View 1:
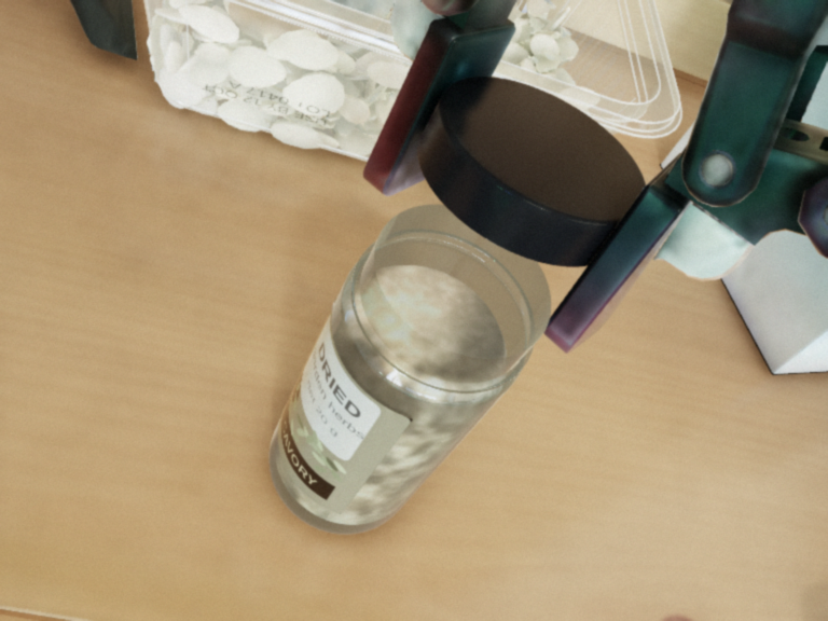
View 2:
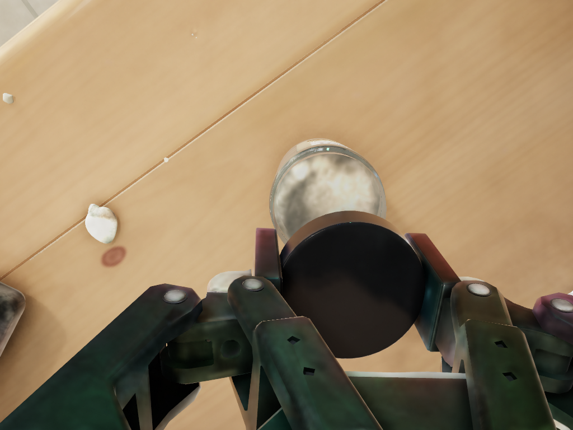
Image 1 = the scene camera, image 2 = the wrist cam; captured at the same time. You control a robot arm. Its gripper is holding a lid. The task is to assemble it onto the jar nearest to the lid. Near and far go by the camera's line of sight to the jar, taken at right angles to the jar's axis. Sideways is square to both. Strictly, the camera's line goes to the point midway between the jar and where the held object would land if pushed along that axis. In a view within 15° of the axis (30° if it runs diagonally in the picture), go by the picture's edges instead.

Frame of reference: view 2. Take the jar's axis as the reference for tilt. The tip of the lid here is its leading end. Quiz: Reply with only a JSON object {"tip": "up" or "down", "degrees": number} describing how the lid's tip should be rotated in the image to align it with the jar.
{"tip": "down", "degrees": 7.6}
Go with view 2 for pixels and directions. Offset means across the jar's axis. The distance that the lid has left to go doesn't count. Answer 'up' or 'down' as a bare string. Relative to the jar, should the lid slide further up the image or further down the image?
up
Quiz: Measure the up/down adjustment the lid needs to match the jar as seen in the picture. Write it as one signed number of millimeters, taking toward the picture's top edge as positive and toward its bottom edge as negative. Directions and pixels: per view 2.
+19.1 mm
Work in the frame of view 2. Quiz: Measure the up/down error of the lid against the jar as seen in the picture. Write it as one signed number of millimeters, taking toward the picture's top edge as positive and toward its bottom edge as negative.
-19.1 mm
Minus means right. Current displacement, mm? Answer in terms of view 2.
-4.6 mm
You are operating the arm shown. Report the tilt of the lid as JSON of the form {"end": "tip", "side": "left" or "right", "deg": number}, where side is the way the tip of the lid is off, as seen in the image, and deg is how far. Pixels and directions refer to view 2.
{"end": "tip", "side": "left", "deg": 3.5}
